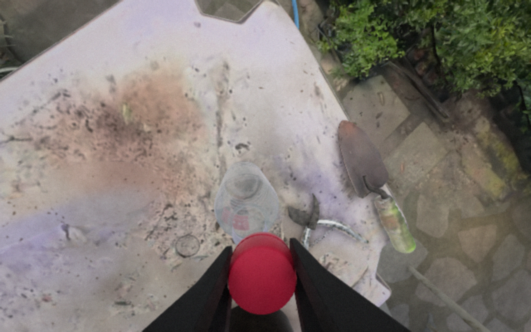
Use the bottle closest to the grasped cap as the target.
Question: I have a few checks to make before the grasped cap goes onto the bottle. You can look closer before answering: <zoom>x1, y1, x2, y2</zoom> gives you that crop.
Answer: <zoom>200, 170, 340, 310</zoom>
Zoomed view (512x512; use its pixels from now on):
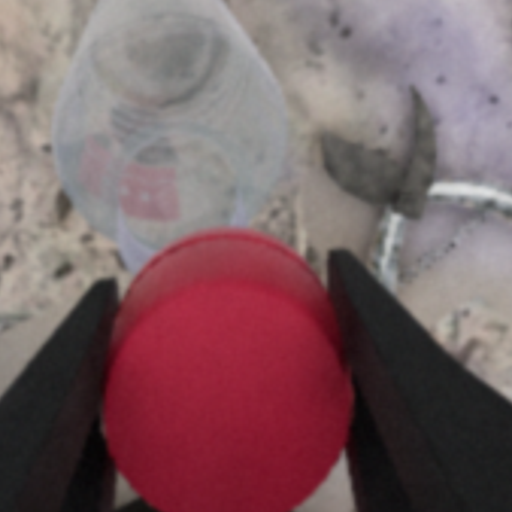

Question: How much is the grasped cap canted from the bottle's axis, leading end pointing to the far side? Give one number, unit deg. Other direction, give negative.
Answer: 7

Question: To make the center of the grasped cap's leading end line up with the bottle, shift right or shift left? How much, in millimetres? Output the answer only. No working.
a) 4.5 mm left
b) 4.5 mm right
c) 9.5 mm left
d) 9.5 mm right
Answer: a

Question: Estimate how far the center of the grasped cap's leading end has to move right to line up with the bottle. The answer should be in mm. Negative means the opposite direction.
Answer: -4.5

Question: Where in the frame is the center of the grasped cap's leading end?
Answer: (226, 335)

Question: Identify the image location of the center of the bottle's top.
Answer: (183, 231)

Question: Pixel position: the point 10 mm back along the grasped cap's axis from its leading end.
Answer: (226, 373)

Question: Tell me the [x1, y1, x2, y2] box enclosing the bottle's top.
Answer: [117, 168, 247, 293]

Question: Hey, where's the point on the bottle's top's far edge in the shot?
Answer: (192, 292)

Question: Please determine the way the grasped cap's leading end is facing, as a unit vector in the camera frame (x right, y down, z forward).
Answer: [-0.02, -0.02, 1.00]

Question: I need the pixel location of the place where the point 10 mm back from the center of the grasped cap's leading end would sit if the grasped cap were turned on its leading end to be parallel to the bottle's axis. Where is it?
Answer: (235, 381)

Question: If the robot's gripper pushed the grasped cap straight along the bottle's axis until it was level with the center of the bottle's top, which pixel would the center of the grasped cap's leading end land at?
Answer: (206, 227)

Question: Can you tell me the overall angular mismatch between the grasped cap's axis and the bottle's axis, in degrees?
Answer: 9
